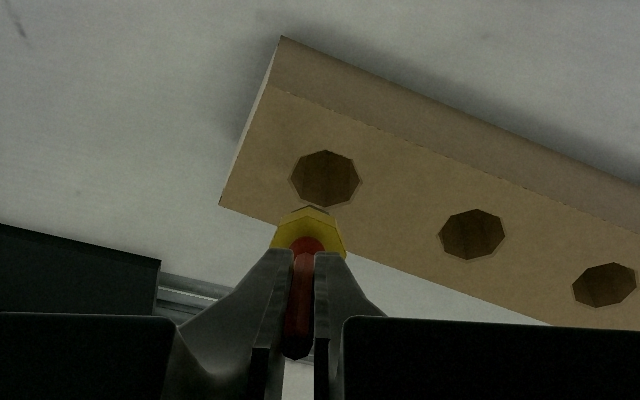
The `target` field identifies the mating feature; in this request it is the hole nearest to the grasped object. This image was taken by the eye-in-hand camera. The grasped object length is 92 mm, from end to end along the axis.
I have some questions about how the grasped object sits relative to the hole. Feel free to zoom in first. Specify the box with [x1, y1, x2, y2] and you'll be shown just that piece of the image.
[120, 80, 440, 400]
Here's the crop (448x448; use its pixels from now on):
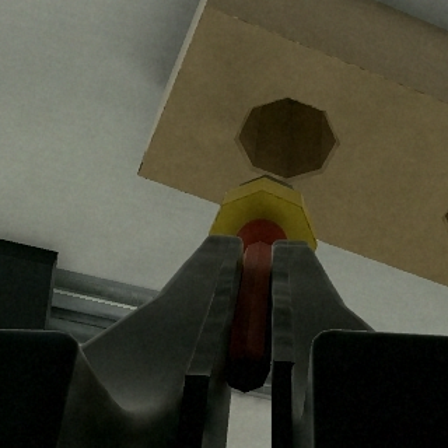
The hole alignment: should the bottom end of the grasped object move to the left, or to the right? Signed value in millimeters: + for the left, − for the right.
-3.6
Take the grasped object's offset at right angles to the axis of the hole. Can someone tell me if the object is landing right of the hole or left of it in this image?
It's landing left of it.
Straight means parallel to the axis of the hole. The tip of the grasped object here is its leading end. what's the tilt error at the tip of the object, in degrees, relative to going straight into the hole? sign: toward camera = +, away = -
-26°
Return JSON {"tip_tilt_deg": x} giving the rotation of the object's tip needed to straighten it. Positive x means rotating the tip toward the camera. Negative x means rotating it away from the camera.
{"tip_tilt_deg": 26}
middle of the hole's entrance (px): [286, 141]
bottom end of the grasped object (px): [265, 210]
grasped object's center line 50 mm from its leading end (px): [257, 275]
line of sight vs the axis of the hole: 35°
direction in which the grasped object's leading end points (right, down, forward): [0.01, -0.19, 0.98]
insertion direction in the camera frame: [0.06, -0.59, 0.80]
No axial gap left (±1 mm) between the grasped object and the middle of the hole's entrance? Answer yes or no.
no
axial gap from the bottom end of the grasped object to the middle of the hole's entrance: 29.1 mm
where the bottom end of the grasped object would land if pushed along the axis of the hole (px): [273, 140]
